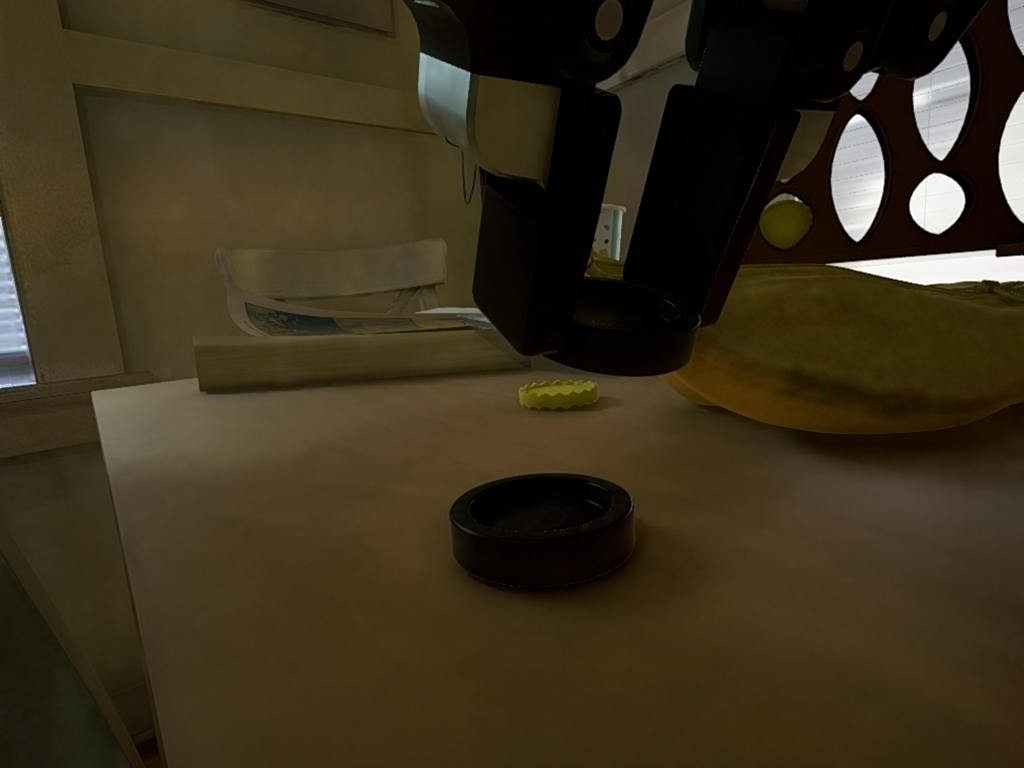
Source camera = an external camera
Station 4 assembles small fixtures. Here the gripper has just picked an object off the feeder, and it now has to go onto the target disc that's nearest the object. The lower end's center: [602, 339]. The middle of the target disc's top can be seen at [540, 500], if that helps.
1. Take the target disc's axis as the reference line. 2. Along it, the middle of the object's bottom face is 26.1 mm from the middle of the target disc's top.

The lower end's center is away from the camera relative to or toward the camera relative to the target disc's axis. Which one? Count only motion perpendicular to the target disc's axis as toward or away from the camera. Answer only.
away

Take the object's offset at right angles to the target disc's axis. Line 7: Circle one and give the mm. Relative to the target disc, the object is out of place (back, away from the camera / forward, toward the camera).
Back, away from the camera, 10.8 mm

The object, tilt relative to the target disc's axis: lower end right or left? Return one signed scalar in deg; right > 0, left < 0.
-12

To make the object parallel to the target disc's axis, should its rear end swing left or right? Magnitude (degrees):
left, 12 deg

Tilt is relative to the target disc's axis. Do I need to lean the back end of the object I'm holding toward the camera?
No.

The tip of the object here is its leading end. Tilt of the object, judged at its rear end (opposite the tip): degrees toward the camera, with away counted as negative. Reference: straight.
17°
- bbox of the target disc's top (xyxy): [448, 471, 633, 540]
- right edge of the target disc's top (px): [634, 497]
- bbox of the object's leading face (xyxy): [516, 310, 690, 378]
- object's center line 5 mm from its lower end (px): [607, 313]
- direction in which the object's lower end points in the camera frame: [-0.10, 0.89, 0.45]
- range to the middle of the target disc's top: 9.7 cm
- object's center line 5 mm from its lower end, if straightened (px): [600, 312]
